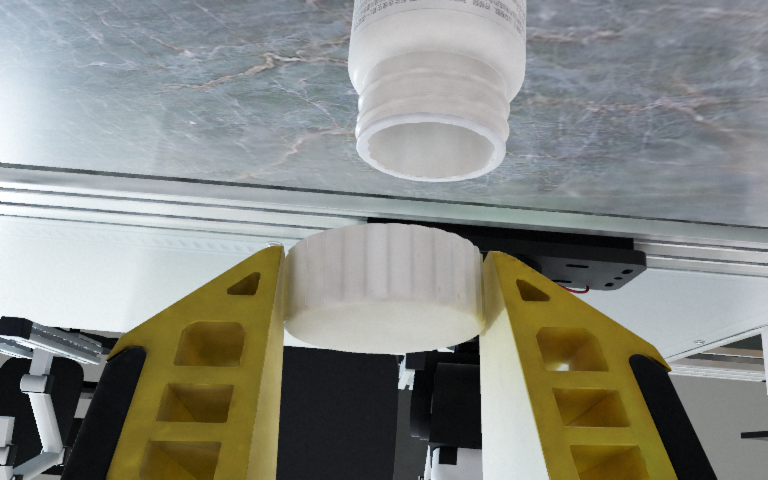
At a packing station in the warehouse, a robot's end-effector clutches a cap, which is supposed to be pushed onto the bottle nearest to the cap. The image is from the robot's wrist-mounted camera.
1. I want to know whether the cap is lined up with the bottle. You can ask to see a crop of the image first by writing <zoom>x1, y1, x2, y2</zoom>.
<zoom>140, 0, 600, 460</zoom>
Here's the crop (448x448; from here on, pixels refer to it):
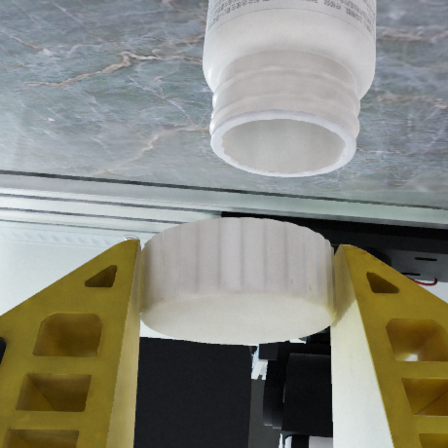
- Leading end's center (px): [237, 256]
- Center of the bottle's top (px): [282, 149]
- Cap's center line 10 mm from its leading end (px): [237, 300]
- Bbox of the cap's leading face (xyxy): [142, 217, 333, 286]
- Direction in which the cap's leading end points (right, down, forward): [0.00, -0.92, 0.39]
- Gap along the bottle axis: 30.7 mm
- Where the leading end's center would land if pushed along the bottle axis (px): [248, 130]
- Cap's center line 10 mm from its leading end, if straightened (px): [234, 301]
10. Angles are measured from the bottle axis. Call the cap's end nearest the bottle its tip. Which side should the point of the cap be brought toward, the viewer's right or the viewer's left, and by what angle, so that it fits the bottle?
The viewer's right, 5°
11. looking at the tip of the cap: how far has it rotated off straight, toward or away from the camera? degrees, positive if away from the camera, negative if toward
+5°
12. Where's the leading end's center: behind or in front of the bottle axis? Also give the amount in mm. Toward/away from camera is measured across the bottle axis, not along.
In front, 9.0 mm
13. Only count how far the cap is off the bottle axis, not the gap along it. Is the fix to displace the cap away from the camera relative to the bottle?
Yes
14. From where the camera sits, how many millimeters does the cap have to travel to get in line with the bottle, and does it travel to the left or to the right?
8.6 mm, to the right
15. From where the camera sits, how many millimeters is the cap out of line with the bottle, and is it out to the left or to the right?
8.6 mm, to the left
